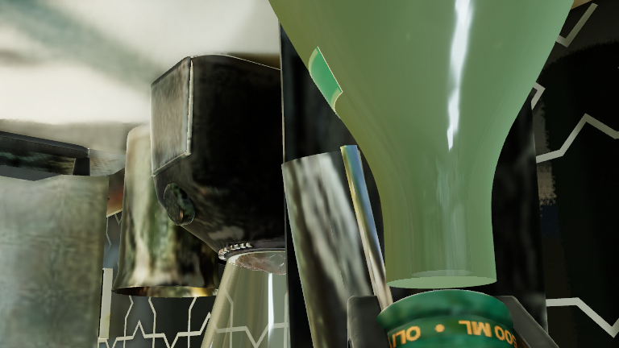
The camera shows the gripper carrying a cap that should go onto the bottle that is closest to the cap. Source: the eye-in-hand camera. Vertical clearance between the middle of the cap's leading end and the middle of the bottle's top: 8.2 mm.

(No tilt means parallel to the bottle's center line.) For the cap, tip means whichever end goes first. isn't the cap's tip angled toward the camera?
no

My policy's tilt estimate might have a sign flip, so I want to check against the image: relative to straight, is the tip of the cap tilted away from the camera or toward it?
The tip is tilted away from the camera.

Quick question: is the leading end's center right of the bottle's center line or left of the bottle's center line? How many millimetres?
left, 0.4 mm

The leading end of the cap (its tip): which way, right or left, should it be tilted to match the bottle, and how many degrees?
Right, 4°
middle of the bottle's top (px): (440,282)
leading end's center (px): (440,319)
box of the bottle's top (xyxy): [385, 276, 496, 288]
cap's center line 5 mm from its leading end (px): (443,339)
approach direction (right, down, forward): [-0.01, -0.96, 0.27]
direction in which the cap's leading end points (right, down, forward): [-0.01, -0.79, 0.62]
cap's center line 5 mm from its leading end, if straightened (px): (442,341)
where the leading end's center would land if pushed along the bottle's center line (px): (438,283)
